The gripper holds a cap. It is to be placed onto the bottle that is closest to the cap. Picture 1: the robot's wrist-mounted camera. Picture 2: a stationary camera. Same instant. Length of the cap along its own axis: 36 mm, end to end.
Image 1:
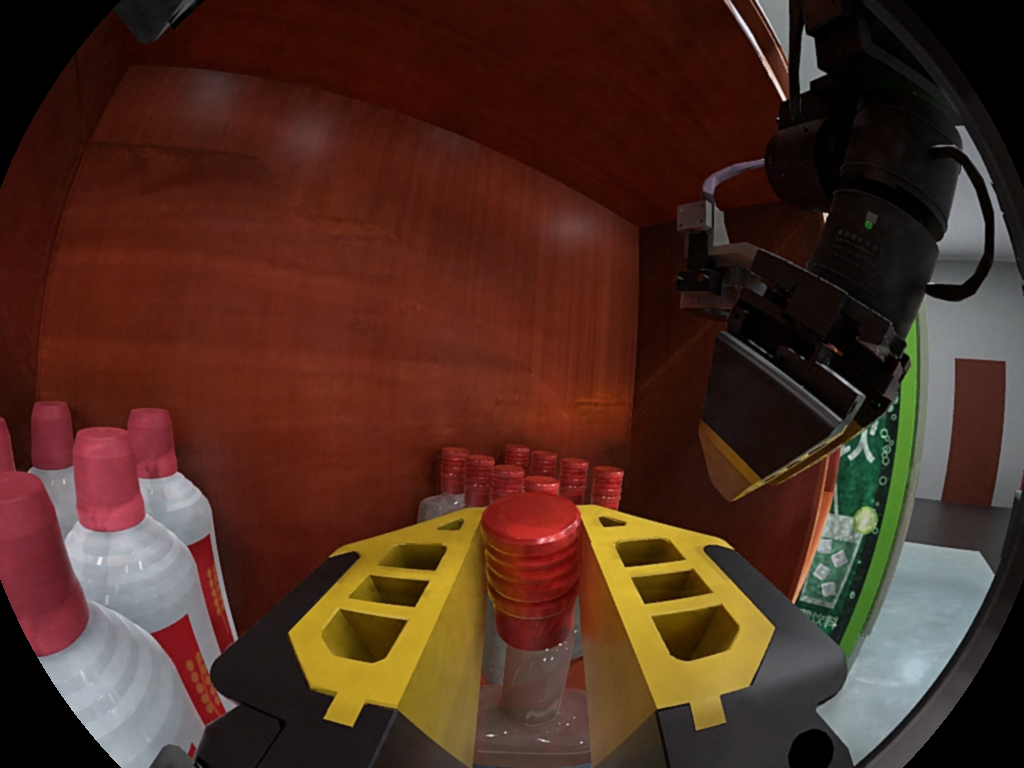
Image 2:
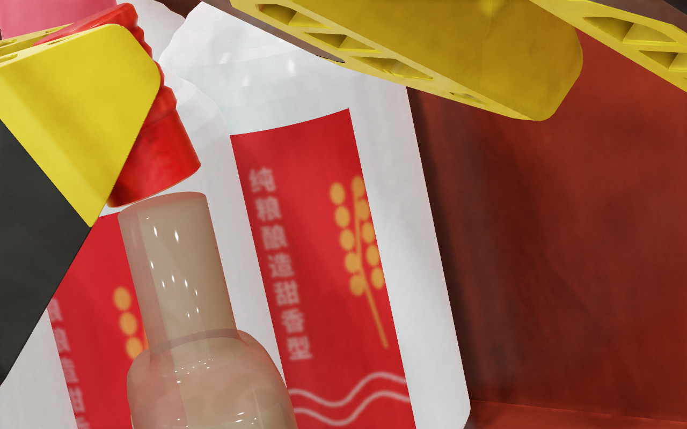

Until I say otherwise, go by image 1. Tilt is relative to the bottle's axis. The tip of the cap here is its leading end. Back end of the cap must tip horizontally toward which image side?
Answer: Right
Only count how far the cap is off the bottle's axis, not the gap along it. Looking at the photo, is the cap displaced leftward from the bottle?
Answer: Yes
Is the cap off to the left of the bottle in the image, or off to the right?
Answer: It's off to the left.
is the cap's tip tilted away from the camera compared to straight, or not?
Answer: yes
